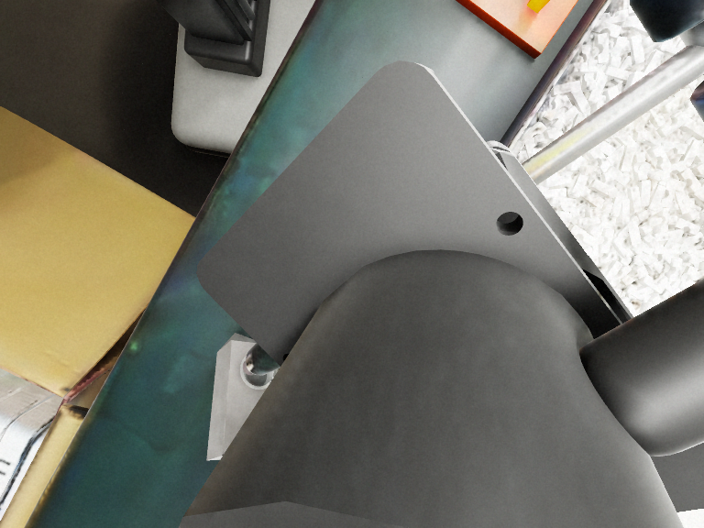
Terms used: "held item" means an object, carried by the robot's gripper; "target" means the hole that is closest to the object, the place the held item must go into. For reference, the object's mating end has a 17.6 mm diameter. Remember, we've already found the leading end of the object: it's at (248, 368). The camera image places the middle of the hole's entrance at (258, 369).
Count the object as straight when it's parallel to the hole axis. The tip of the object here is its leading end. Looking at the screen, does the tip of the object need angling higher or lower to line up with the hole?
Higher
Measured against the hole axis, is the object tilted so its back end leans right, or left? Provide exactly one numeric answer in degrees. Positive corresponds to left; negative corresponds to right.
-10.0
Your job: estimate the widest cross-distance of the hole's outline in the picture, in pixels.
33 px
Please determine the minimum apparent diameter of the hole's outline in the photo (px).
30 px
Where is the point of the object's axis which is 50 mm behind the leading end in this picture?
(299, 333)
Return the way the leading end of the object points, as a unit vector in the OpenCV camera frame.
[-0.71, 0.53, 0.47]
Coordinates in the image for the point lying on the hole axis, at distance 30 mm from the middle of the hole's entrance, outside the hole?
(279, 356)
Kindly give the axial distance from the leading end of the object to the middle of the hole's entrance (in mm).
3.1 mm
